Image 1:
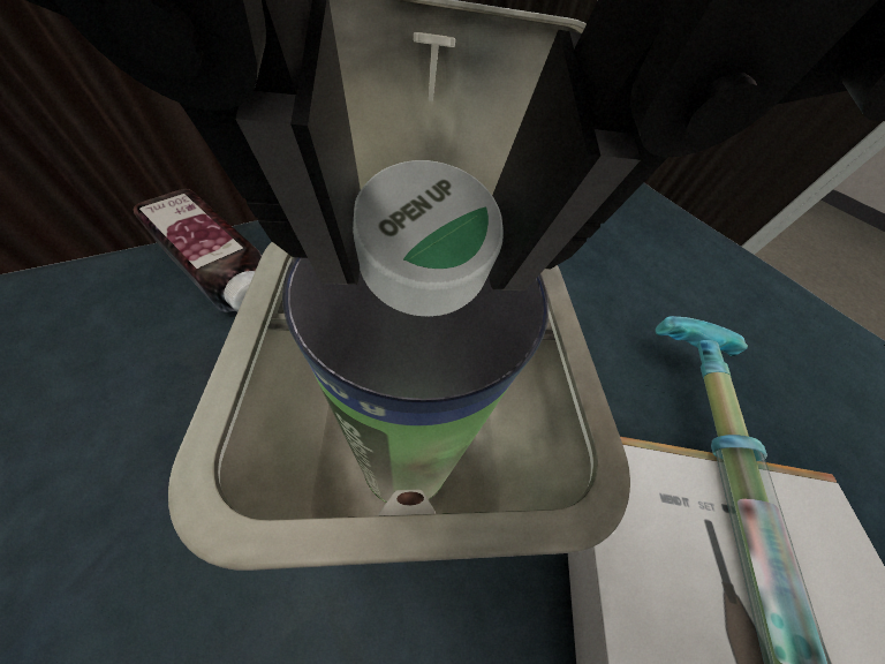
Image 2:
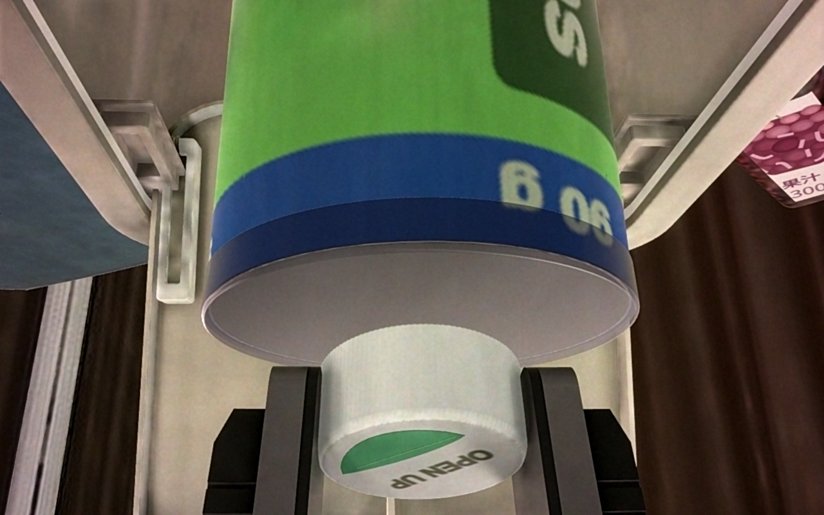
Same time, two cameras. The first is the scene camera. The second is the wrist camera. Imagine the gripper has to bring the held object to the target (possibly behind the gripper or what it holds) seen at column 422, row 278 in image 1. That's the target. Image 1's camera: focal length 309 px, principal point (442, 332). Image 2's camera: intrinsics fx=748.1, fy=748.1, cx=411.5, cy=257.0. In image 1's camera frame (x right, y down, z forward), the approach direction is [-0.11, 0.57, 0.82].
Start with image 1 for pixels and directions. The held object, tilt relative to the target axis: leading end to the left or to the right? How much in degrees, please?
left, 1.6°
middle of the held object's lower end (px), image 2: (419, 377)
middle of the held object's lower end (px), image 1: (425, 256)
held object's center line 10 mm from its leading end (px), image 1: (428, 229)
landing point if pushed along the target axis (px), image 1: (423, 278)
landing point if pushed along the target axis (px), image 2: (418, 330)

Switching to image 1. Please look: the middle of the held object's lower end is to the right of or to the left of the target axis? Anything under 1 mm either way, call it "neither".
neither
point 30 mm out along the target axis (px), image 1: (432, 159)

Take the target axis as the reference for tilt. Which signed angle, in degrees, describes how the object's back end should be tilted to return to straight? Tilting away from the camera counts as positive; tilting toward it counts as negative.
+15.8°
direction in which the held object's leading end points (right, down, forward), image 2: [-0.02, -0.79, 0.61]
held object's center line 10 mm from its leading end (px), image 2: (421, 438)
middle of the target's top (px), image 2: (419, 330)
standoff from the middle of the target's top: 7 mm

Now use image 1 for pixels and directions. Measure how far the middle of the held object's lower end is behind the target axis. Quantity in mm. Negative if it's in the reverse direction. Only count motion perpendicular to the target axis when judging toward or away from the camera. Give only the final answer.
0
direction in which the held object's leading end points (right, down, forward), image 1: [-0.13, 0.32, 0.94]

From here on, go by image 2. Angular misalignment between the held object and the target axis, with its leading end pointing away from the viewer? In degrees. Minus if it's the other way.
15.9

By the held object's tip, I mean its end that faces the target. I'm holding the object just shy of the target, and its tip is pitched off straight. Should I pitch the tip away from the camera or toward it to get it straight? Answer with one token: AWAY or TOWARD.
TOWARD

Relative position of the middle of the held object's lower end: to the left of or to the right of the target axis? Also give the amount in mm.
0 mm
